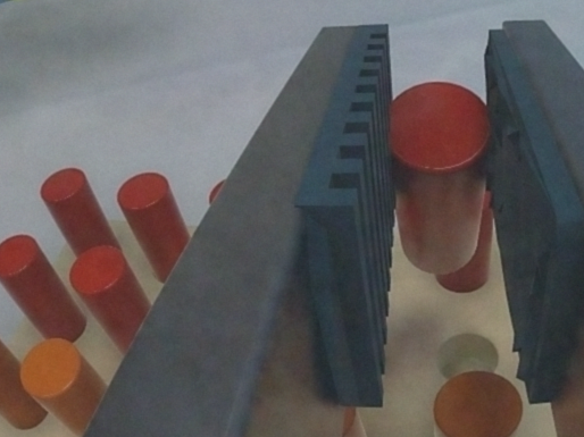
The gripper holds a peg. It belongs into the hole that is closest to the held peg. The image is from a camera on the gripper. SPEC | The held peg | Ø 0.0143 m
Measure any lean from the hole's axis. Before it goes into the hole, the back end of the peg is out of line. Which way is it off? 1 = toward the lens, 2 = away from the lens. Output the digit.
1
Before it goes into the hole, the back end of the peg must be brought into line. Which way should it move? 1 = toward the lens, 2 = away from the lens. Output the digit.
2
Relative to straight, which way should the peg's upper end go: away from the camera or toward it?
Its upper end should go away from the camera.
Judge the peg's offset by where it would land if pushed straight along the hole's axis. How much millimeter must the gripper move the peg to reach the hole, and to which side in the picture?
5.8 mm to the right
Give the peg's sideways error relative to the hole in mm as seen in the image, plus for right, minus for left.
-5.8 mm
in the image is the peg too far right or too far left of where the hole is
too far left
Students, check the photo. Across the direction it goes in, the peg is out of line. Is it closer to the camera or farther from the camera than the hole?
Farther
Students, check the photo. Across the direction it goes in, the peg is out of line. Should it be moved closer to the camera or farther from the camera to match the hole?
Closer
